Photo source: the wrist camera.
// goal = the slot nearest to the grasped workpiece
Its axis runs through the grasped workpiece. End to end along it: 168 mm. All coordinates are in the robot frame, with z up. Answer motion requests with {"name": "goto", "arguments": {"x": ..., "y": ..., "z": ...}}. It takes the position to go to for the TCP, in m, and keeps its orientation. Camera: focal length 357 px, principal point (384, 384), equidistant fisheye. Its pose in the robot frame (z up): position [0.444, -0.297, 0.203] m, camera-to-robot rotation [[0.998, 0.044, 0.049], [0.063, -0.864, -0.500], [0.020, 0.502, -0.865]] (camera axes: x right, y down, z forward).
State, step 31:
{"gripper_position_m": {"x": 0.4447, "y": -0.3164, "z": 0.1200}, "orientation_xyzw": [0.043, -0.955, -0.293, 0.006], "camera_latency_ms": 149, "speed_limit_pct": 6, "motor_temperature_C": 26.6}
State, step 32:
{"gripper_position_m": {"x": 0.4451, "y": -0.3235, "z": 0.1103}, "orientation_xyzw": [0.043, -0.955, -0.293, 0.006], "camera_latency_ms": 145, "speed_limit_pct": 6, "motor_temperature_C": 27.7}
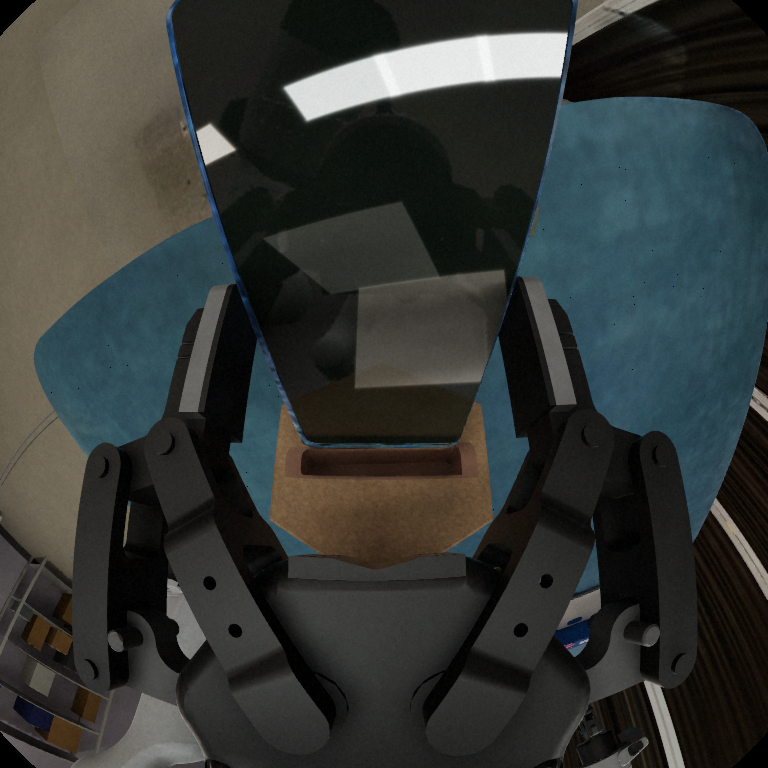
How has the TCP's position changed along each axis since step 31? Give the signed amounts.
{"x": 0.0004, "y": -0.0071, "z": -0.0097}
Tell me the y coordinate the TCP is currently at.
-0.3235
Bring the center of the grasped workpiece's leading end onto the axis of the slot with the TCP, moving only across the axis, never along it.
{"name": "goto", "arguments": {"x": 0.4458, "y": -0.3277, "z": 0.1172}}
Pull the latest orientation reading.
[0.043, -0.955, -0.293, 0.006]
